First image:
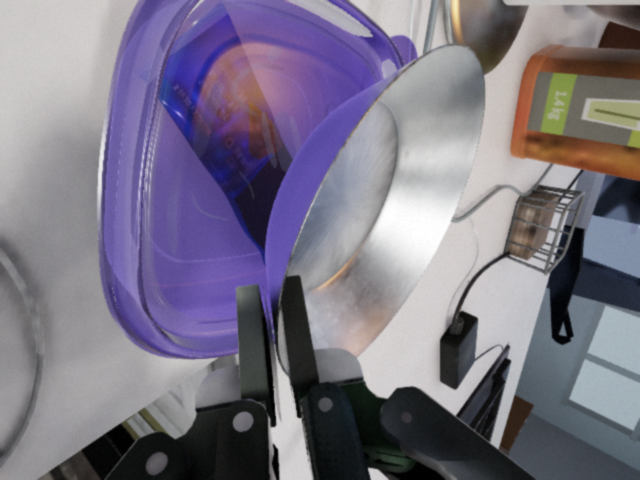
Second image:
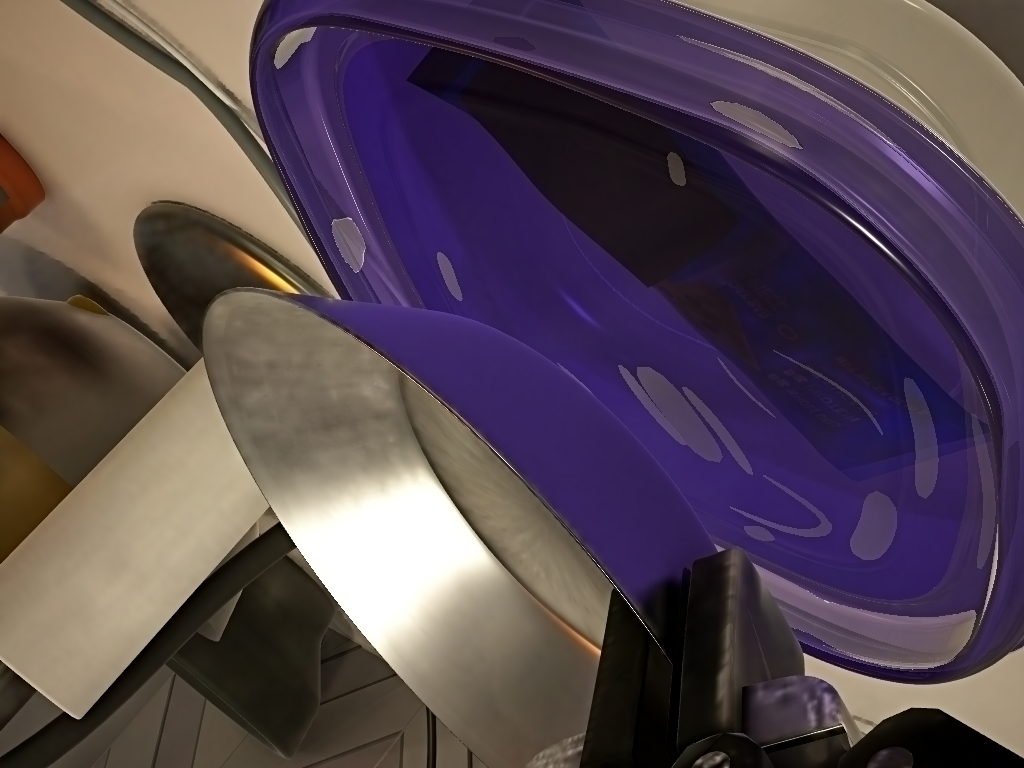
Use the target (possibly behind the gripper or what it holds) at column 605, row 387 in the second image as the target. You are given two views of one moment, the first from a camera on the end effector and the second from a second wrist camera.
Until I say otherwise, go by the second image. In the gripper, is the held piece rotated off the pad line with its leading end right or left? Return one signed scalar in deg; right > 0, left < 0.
40
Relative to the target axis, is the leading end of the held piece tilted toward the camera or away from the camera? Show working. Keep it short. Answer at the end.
If it were straight, the held piece would be seen about 71° from end-on
It's seen about 68° from end-on
Its rear end leans 71 - 68 = 3° toward the camera, so its leading end points away from the camera
Answer: Away
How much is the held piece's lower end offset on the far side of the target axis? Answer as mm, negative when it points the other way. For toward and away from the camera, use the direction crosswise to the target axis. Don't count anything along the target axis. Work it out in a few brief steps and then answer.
The second image: leading end at [558, 507], target at [605, 387]
The first image: leading end at [339, 202], target at [304, 190]
Let g be the gap along the axis, d the offset away from the second image's camera, and s the offset to the right in the second image
s ≈ 7.0 mm
In the second image it looks 22.7 mm out along the axis: 0.91 g + 0.41 d - 0.01 s = 22.7
In the first image it looks -0.1 mm across the axis (down is positive): -0.95 d - 0.32 s = -0.1
Solving: g = 26.0 mm, d = -2.3 mm
Answer: -2.3
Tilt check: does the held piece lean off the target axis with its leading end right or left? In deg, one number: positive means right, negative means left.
9
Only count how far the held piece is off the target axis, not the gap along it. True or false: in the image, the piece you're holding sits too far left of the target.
False
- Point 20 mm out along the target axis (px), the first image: [337, 201]
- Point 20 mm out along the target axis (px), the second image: [545, 463]
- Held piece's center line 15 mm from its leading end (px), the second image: [501, 559]
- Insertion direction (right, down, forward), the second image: [0.59, -0.71, 0.37]
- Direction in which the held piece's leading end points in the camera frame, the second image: [0.70, -0.58, 0.42]
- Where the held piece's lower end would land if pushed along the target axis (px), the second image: [636, 406]
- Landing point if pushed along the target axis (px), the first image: [294, 186]
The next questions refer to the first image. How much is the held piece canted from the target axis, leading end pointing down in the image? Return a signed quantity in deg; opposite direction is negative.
-7
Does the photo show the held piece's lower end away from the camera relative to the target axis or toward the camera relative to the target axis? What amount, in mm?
7.4 mm toward
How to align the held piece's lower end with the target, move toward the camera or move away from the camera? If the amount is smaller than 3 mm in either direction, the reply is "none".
Away
